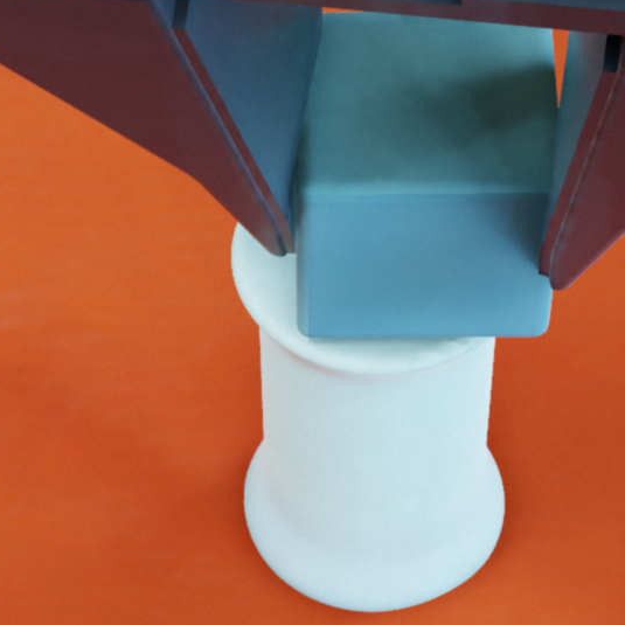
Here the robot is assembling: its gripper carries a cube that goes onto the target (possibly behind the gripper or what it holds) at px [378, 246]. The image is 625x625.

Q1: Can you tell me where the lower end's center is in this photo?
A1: [418, 248]
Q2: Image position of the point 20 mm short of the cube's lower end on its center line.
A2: [425, 115]
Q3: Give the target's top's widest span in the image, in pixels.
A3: 297 px
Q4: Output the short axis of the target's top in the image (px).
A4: 232 px
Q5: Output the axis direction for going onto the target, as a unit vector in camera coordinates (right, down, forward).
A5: [0.13, 0.58, 0.80]
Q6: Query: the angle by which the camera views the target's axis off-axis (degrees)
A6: 37°
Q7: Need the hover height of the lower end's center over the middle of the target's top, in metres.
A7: 0.001 m
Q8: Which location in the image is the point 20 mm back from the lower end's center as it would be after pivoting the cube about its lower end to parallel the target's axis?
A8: [424, 119]
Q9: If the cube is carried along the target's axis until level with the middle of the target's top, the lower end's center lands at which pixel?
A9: [417, 252]
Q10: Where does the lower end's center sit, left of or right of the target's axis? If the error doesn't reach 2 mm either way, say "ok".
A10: Right
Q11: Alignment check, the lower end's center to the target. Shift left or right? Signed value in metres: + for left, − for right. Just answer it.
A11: +0.004
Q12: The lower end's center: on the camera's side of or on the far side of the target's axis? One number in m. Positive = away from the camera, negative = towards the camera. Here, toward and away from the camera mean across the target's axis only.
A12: -0.001
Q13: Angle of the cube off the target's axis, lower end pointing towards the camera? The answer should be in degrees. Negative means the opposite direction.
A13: +1
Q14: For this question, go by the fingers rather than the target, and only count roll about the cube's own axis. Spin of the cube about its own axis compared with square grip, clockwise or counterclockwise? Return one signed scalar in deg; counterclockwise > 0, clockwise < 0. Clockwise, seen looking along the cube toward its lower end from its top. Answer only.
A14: +9
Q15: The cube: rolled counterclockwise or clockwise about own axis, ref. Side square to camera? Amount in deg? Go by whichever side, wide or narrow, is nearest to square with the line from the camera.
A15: Counterclockwise, 4°
